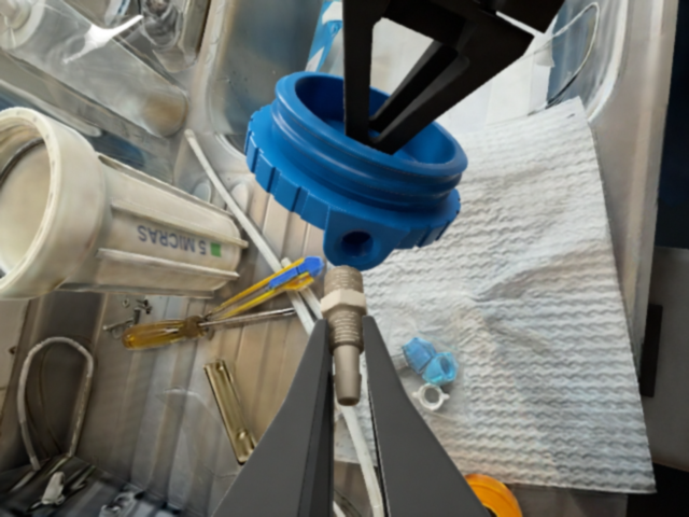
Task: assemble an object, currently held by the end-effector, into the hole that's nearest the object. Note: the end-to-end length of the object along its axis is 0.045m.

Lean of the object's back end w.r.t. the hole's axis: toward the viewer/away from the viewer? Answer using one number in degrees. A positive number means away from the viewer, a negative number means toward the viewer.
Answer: +5.2
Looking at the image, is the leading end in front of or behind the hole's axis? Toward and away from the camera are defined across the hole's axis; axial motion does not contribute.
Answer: in front
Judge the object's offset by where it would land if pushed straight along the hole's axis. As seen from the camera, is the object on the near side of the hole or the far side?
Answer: near
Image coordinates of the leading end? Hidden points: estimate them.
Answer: [343, 277]
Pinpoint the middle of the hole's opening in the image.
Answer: [357, 247]
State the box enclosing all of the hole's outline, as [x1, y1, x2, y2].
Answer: [336, 230, 378, 263]
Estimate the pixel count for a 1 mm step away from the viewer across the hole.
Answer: 1.9
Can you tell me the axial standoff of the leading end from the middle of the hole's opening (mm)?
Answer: 22.5
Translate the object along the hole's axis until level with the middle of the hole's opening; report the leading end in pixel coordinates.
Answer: [341, 237]
